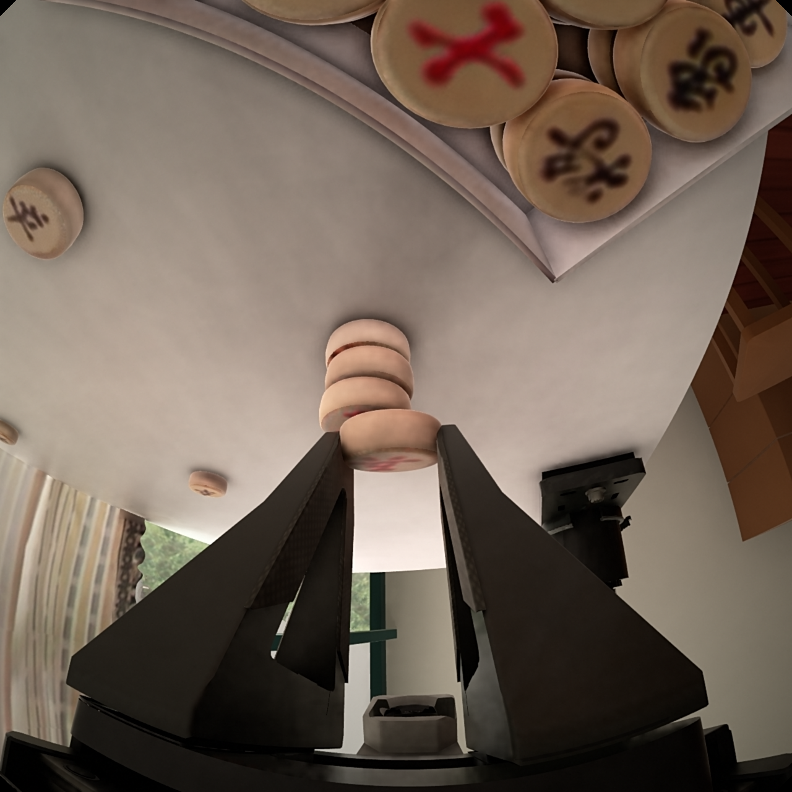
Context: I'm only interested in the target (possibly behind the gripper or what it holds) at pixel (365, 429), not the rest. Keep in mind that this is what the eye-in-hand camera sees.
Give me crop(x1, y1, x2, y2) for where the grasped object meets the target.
crop(280, 260, 560, 540)
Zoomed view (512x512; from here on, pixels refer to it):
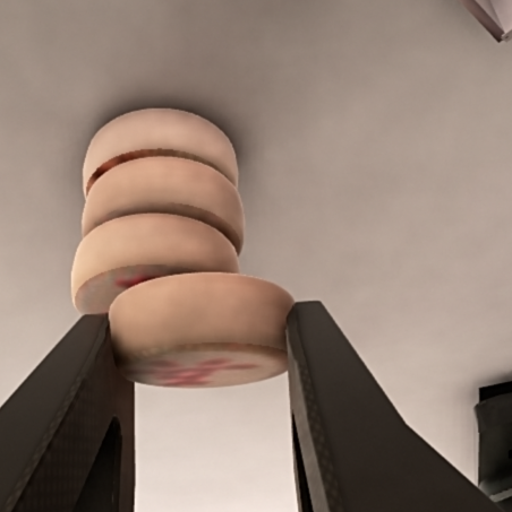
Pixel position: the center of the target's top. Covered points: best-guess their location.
(155,310)
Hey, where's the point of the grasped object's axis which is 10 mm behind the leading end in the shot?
(205,371)
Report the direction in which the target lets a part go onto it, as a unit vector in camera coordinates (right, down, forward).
[-0.01, -0.84, 0.55]
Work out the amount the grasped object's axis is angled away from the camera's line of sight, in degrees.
71°
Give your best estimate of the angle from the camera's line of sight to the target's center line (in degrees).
62°
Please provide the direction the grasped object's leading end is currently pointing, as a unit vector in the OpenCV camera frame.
[-0.04, -0.92, 0.40]
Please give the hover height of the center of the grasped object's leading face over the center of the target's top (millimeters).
4 mm
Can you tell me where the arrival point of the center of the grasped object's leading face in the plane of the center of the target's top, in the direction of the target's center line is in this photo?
(202,280)
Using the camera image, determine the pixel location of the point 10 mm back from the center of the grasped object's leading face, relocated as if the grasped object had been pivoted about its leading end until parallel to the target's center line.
(202,367)
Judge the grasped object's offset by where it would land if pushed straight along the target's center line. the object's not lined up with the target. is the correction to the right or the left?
to the left
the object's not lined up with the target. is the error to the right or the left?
to the right
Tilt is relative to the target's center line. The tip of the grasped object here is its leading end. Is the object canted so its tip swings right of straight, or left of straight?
Left
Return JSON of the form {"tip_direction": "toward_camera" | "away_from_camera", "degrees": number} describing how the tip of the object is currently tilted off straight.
{"tip_direction": "toward_camera", "degrees": 10}
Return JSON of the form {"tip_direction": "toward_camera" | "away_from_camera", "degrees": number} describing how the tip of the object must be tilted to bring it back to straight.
{"tip_direction": "away_from_camera", "degrees": 10}
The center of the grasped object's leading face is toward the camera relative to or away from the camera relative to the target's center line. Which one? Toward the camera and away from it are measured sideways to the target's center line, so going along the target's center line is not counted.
Toward
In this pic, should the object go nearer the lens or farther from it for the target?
Farther
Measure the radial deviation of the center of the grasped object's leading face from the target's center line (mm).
12 mm
